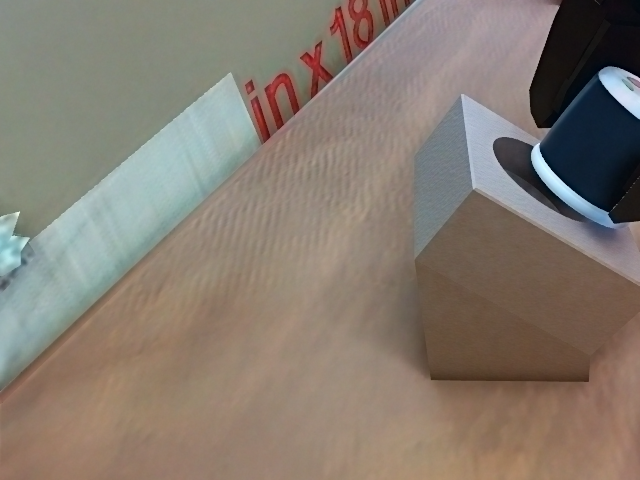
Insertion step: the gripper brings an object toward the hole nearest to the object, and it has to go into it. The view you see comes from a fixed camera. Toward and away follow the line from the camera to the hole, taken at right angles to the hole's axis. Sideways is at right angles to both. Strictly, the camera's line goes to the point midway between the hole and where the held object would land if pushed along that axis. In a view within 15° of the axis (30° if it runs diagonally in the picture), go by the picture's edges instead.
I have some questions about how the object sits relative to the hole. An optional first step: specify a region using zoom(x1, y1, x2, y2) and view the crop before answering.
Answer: zoom(400, 80, 640, 320)
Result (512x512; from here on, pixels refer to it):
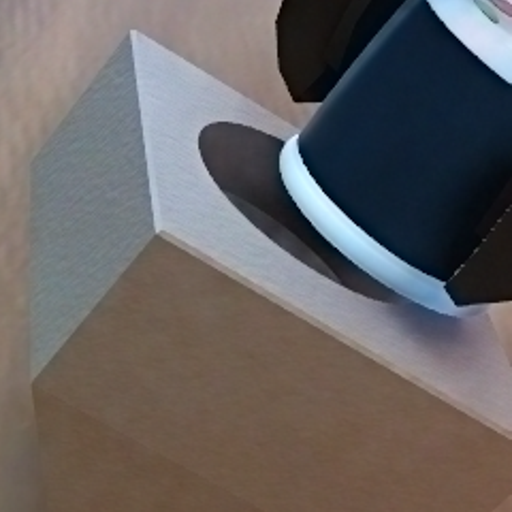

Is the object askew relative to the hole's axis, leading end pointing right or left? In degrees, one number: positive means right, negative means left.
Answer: -0.2

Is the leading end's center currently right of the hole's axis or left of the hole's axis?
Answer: right

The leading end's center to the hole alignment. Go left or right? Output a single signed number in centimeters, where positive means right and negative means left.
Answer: -0.83

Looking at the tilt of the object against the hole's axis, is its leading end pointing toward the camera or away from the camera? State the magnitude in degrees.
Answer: 0.4° toward
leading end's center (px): (377, 231)
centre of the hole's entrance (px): (308, 208)
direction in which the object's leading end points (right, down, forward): [-0.50, 0.69, 0.52]
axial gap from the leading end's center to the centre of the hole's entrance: 0.26 cm
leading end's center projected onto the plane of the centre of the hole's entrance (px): (364, 246)
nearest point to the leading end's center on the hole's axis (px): (322, 193)
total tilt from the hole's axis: 0.4°
